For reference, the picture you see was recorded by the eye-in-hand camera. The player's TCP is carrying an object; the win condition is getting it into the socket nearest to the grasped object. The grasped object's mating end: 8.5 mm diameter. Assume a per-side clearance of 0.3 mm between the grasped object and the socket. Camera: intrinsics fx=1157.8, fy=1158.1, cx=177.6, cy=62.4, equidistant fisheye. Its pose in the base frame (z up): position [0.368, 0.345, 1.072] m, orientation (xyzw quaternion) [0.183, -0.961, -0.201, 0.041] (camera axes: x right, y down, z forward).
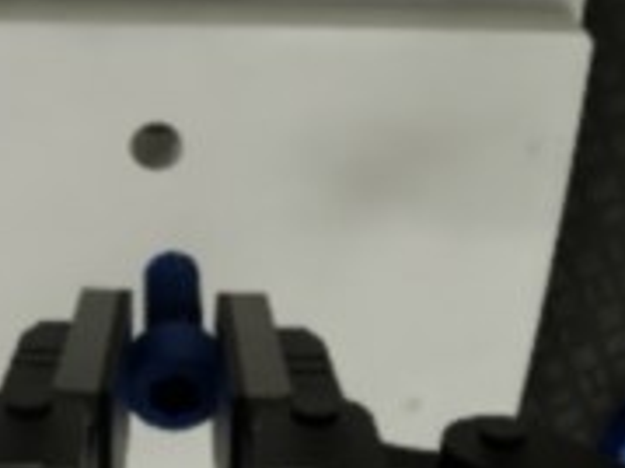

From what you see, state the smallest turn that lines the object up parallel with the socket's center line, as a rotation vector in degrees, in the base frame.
[0, 1, 0]

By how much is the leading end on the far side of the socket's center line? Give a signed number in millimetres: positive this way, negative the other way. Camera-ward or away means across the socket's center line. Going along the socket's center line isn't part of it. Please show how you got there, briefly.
Leading end at (171, 272), socket at (156, 147)
Gap along the axis ≈ 32.0 mm
Pushed straight in, it lands at (171, 168)
Its miss has a component of 21.6 px away from the camera
Scale that way ≈ 5.09 px/mm
Offset = 21.6 / 5.09 = 4.2 mm
So: 4.2

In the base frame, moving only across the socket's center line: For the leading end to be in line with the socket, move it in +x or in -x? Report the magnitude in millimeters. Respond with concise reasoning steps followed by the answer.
Move right ≈ -2.6 mm, along [-0.93, -0.35, 0.00]
Move away from the camera ≈ -4.2 mm, along [-0.35, 0.93, 0.00]
x: -2.6 × -0.93 + -4.2 × -0.35 = 3.9 mm
So: 3.9 mm +x

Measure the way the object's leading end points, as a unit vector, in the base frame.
[0.01, 0.00, -1.00]

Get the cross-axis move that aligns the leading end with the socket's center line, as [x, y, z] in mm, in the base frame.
[3.9, -3.1, 0.0]

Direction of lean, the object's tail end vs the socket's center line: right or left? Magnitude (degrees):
1° right

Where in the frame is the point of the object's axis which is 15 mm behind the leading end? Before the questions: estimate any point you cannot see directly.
(173, 332)

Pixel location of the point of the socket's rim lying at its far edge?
(156, 170)

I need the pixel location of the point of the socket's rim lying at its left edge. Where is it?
(130, 146)

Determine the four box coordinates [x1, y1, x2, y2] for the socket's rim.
[130, 123, 182, 170]

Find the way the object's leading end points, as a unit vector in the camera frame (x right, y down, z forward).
[-0.02, -0.40, 0.91]

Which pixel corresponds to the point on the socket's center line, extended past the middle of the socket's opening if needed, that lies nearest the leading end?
(154, 248)

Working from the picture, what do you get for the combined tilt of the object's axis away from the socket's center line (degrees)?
1
